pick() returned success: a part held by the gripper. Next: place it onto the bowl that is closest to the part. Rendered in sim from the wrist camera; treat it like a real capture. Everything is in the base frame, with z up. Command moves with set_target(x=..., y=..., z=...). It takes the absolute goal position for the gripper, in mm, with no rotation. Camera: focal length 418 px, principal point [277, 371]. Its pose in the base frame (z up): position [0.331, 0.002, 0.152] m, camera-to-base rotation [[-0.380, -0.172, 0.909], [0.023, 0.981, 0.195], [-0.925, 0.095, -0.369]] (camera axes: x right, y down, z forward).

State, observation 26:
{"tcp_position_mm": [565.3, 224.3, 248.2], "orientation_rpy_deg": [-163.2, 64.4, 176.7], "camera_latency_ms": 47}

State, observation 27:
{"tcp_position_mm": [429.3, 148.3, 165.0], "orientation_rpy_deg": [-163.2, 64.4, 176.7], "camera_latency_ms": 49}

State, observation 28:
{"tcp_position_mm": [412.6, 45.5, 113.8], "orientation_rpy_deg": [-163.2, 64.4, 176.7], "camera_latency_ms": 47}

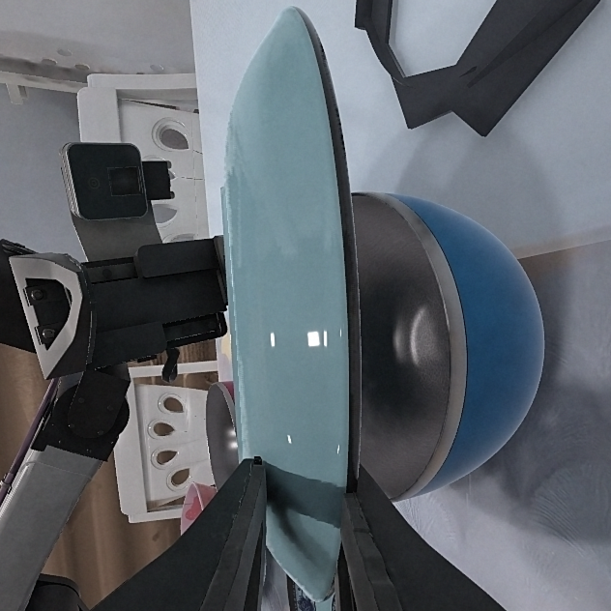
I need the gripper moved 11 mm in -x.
set_target(x=401.6, y=45.5, z=113.8)
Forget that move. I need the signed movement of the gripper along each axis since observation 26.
[-152.7, -178.8, -134.4]
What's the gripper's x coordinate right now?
412.6
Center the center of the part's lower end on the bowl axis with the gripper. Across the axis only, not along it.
set_target(x=417.3, y=57.7, z=113.8)
